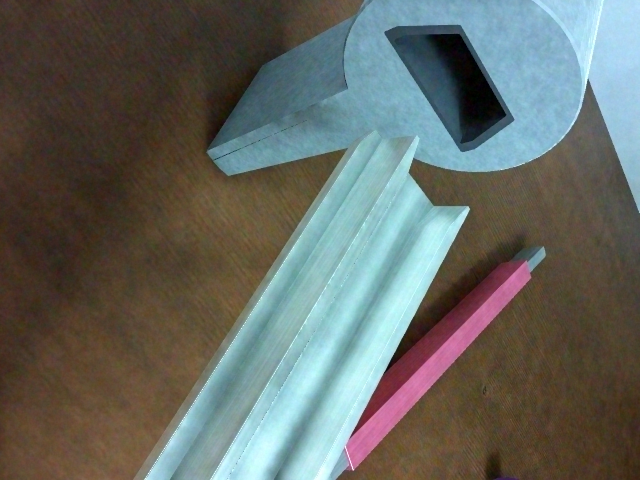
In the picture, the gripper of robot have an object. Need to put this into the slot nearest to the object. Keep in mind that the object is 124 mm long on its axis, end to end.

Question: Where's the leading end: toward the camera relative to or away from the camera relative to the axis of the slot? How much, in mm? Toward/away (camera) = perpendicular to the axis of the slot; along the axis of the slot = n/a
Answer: away, 0.3 mm
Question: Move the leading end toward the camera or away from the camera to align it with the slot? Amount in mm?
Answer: toward, 0.3 mm
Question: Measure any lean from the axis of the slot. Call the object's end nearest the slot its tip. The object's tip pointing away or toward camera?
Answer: toward
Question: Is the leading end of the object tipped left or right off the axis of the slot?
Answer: right
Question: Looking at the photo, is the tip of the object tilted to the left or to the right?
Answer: To the right.
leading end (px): [422, 174]
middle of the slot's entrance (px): [455, 85]
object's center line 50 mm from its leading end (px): [300, 385]
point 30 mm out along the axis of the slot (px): [420, 177]
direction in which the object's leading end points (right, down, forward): [0.49, -0.78, 0.39]
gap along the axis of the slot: 28.9 mm
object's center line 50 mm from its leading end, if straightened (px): [341, 387]
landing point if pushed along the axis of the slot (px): [455, 86]
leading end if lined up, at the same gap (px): [422, 173]
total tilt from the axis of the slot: 13°
